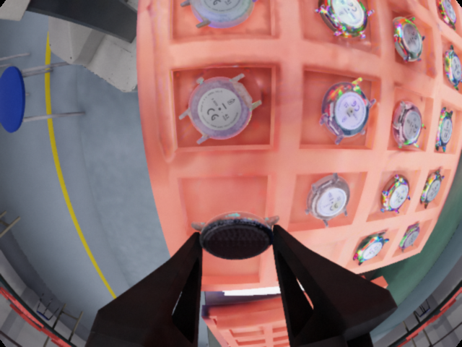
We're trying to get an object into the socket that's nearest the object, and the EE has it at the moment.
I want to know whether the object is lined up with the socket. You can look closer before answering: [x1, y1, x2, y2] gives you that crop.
[150, 110, 330, 290]
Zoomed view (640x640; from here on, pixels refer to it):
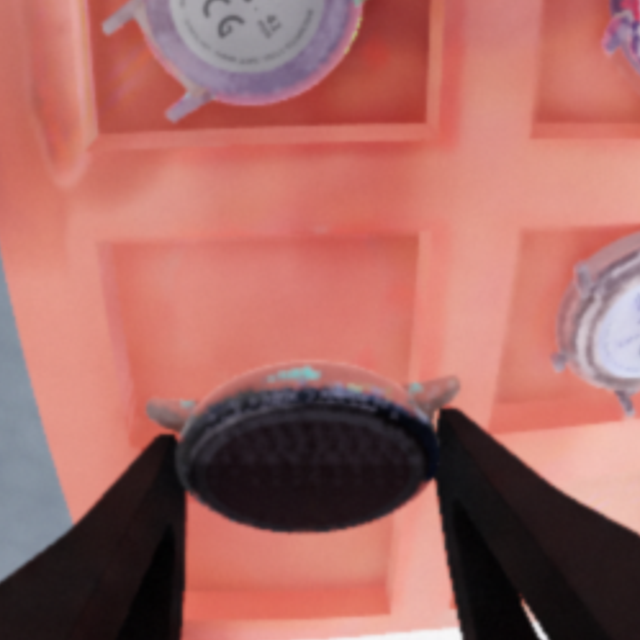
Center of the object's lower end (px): (306, 425)
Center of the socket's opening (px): (266, 351)
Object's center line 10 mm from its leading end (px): (308, 474)
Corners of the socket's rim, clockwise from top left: (92, 238), (432, 229), (415, 442), (130, 447)
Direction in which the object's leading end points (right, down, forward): [-0.01, -0.60, 0.80]
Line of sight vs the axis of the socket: 34°
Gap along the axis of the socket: 33.1 mm
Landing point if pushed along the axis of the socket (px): (301, 324)
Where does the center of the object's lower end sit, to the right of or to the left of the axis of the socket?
Right
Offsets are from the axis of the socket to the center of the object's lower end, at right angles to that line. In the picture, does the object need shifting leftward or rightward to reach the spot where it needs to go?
It needs shifting leftward.
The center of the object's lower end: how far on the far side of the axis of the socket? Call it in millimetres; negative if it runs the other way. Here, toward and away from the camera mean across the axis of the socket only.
-7.0
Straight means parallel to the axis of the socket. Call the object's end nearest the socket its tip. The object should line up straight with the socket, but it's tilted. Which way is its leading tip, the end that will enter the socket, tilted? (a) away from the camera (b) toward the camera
b
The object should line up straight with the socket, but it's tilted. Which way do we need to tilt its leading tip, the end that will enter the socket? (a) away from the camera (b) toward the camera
a
